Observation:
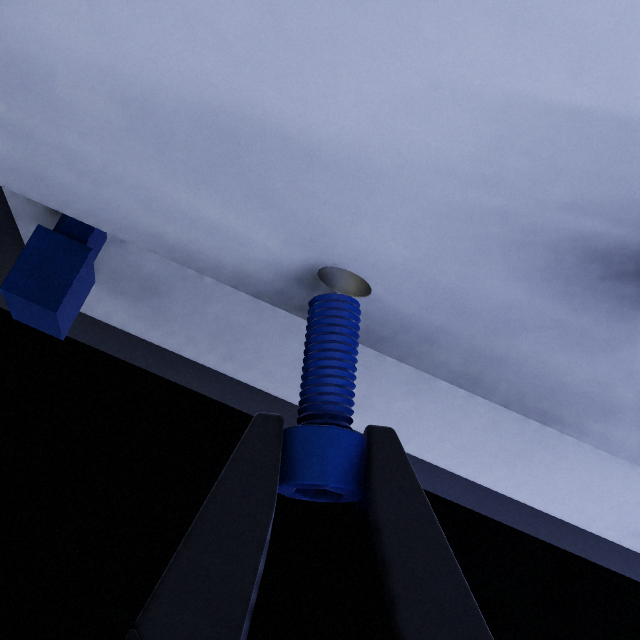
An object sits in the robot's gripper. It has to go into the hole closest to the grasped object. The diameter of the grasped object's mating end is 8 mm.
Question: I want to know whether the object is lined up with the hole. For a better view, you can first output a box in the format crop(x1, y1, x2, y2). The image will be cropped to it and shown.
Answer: crop(190, 210, 500, 520)
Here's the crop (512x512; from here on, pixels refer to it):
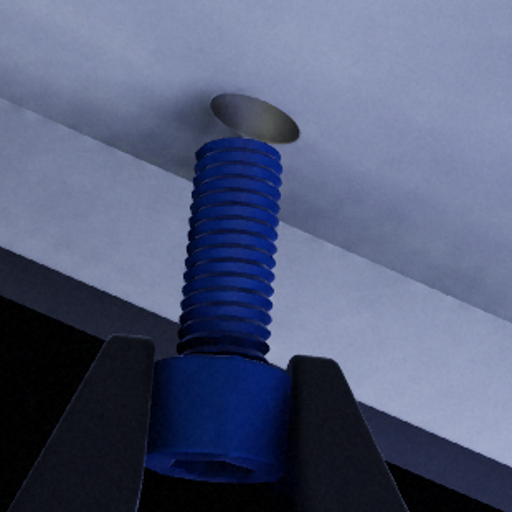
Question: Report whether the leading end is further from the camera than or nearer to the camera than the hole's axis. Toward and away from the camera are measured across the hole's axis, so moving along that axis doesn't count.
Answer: nearer
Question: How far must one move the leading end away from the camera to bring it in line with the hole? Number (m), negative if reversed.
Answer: 0.0046
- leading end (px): (239, 156)
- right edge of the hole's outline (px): (297, 137)
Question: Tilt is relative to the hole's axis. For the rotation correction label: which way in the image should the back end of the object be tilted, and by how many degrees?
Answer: Left, 16°
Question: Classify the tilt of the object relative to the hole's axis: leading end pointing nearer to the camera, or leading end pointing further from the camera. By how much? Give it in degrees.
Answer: further, 3 degrees
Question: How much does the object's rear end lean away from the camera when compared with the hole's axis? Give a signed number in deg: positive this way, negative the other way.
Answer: -3
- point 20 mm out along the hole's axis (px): (179, 305)
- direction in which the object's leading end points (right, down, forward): [0.09, -0.91, 0.39]
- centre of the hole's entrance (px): (254, 120)
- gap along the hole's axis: 0.0060 m
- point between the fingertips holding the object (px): (233, 362)
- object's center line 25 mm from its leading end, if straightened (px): (137, 410)
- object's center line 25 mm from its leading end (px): (216, 427)
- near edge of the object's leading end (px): (246, 138)
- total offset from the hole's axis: 0.0046 m
